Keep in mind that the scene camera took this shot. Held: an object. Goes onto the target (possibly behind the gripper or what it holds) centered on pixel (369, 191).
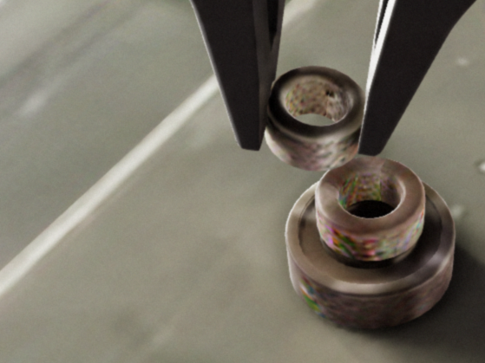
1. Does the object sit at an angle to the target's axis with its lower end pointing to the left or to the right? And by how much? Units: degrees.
8 deg left
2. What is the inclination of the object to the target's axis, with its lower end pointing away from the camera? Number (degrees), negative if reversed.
+6
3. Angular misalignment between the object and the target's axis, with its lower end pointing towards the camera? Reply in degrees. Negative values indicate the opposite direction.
-6
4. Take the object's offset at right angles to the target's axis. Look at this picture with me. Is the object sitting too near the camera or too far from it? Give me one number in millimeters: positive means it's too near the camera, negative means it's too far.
-1.2 mm
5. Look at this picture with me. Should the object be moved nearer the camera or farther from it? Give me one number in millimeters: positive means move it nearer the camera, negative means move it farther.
+1.2 mm
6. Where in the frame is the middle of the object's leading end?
(313, 136)
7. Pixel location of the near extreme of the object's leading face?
(313, 174)
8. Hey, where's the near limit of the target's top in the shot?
(372, 233)
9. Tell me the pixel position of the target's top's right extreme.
(425, 189)
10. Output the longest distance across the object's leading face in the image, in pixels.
98
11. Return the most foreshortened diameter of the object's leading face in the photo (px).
73
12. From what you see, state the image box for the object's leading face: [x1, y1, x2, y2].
[264, 100, 361, 174]
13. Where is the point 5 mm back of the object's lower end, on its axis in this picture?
(315, 115)
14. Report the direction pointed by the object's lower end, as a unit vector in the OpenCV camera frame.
[-0.05, 0.62, 0.78]
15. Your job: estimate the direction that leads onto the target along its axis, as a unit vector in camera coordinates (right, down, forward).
[0.08, 0.70, 0.71]
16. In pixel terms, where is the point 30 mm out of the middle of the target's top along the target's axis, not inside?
(366, 53)
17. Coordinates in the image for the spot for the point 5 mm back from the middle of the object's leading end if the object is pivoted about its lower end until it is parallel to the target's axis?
(311, 113)
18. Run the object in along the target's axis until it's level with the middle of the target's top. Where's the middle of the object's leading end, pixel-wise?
(317, 189)
